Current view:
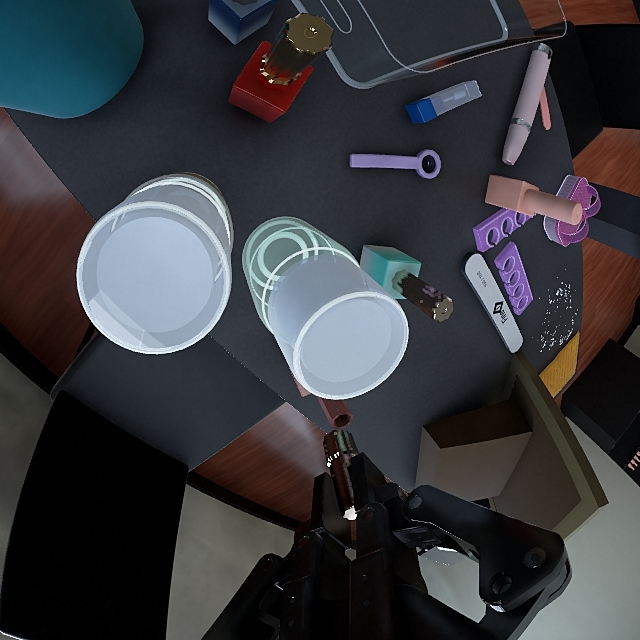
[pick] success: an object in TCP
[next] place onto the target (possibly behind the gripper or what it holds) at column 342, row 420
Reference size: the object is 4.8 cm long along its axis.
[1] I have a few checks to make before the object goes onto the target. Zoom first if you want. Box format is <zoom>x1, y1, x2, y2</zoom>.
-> <zoom>290, 390, 420, 520</zoom>
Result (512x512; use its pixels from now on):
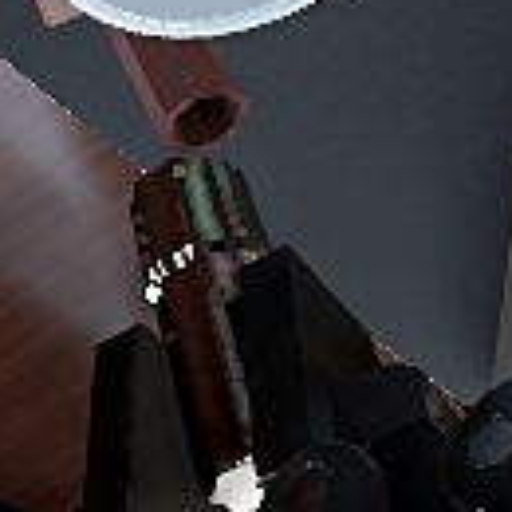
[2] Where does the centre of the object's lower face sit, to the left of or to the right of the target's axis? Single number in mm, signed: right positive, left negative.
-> -7.1
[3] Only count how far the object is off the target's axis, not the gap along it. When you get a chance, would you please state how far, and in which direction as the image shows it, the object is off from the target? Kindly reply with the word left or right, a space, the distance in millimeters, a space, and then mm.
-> left 7.1 mm
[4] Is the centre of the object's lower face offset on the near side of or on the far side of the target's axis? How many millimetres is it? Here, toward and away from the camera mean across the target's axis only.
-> far side, 6.1 mm
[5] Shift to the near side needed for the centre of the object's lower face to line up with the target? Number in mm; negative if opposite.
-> 6.1
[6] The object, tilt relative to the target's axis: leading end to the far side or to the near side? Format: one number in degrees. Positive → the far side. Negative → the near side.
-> 4.3
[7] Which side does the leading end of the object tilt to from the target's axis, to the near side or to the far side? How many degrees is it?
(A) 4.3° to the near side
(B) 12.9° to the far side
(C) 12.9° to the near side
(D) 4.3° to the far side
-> D
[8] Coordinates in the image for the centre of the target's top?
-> [206, 121]
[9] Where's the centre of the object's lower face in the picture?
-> [187, 193]
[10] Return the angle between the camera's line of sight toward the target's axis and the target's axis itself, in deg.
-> 51.3°
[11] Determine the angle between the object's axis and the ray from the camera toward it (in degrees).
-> 50.2°
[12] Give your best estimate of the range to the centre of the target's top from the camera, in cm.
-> 18.0 cm
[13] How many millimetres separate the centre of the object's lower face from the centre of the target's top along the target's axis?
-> 5.4 mm
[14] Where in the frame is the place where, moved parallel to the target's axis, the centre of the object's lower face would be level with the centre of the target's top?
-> [173, 166]
